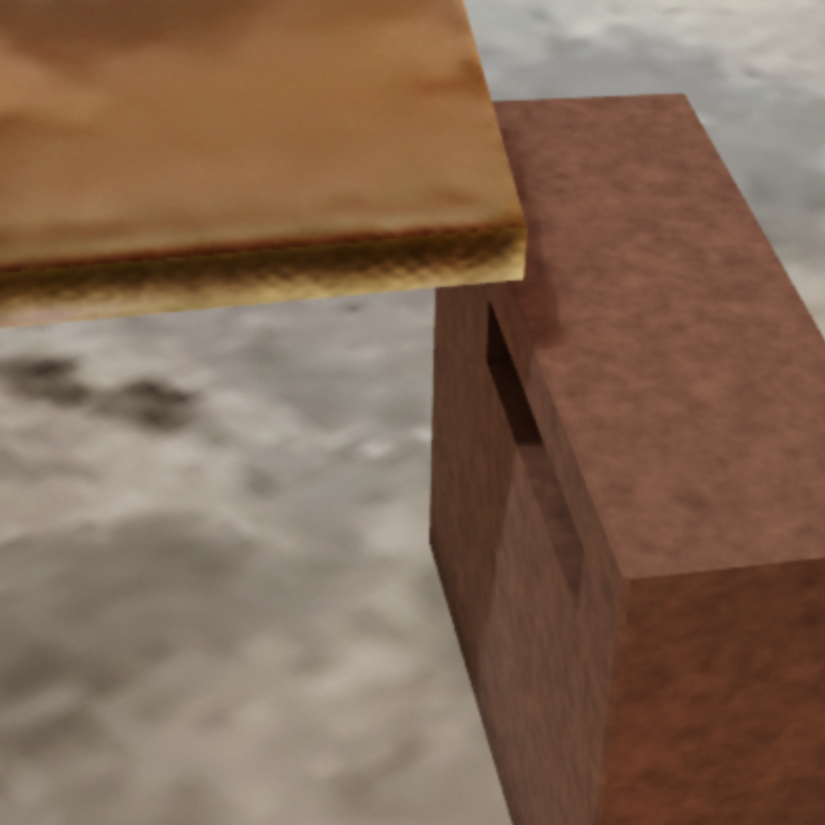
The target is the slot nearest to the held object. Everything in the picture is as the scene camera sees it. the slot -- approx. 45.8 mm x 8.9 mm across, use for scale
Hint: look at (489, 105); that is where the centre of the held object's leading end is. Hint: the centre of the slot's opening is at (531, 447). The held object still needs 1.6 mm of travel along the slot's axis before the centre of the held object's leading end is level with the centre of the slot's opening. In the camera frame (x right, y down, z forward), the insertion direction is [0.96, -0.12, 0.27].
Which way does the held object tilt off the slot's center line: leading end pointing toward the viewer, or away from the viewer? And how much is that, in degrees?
1° toward

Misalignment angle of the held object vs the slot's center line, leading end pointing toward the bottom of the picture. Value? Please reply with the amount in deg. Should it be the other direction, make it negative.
-2

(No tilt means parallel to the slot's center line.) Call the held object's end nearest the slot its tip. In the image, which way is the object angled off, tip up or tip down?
Tip up

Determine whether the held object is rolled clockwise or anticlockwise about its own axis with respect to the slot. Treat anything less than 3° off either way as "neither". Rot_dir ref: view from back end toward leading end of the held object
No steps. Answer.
clockwise

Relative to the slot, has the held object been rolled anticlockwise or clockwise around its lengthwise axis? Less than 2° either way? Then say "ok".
clockwise

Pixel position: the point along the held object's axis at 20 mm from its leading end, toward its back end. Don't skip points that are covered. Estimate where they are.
(302, 121)

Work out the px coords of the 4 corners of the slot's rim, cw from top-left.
(489, 298), (584, 550), (578, 614), (486, 360)

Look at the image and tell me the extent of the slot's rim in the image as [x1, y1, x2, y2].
[486, 298, 584, 614]

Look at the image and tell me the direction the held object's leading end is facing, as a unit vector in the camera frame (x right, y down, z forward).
[0.96, -0.15, 0.24]

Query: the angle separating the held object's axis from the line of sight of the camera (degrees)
79

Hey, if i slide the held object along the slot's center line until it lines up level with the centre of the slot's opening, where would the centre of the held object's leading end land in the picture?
(504, 105)

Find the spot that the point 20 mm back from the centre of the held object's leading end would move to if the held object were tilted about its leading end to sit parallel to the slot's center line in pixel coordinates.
(301, 113)
